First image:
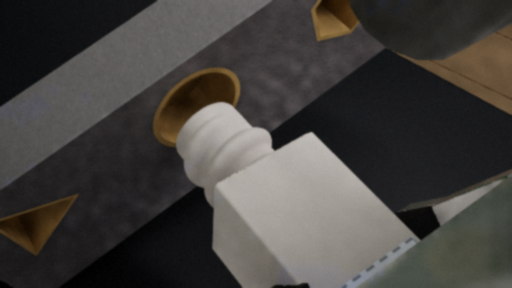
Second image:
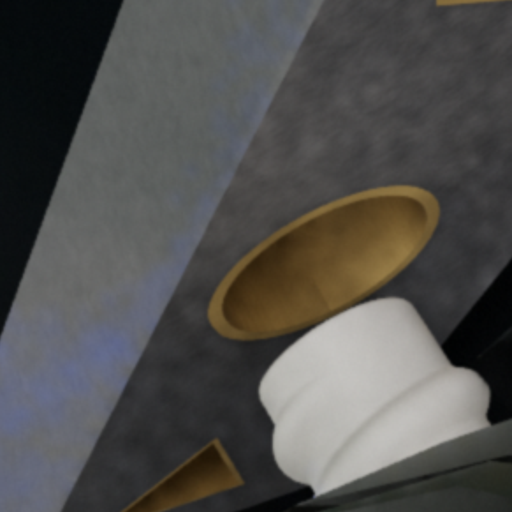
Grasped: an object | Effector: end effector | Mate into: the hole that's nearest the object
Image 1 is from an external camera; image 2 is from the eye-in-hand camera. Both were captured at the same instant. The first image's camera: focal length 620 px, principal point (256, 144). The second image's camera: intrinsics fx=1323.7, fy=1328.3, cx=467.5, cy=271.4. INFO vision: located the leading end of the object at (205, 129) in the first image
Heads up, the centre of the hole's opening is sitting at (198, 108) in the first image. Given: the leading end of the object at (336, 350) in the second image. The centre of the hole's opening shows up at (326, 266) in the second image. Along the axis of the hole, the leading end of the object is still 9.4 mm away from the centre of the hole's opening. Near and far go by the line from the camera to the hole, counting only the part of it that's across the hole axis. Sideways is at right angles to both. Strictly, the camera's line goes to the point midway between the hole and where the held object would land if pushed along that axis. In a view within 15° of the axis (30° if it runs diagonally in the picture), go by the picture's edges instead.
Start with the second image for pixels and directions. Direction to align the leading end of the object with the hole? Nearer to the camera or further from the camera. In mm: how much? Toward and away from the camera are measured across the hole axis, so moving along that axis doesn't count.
0.4 mm nearer
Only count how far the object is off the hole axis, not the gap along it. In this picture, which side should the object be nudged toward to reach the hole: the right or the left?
It should be nudged toward the right.
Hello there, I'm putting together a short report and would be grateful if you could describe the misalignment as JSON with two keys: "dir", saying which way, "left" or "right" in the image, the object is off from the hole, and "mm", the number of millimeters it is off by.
{"dir": "left", "mm": 3.7}
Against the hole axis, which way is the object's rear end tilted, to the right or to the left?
Right
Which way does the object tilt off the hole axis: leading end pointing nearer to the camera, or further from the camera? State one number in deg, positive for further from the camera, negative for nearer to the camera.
0
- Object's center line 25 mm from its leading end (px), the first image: (259, 190)
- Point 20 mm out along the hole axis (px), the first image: (235, 154)
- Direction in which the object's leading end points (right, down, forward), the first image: [-0.60, -0.65, 0.47]
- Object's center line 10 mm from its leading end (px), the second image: (381, 423)
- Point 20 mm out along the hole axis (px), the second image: (408, 413)
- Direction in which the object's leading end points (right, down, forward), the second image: [-0.53, -0.78, 0.34]
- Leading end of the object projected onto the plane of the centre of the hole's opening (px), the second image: (299, 283)
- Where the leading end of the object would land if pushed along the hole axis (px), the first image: (188, 108)
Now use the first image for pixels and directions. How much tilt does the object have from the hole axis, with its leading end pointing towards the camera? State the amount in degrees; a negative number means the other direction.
2
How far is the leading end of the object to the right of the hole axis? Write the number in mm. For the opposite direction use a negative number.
-2.1
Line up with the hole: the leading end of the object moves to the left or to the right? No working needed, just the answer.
Right
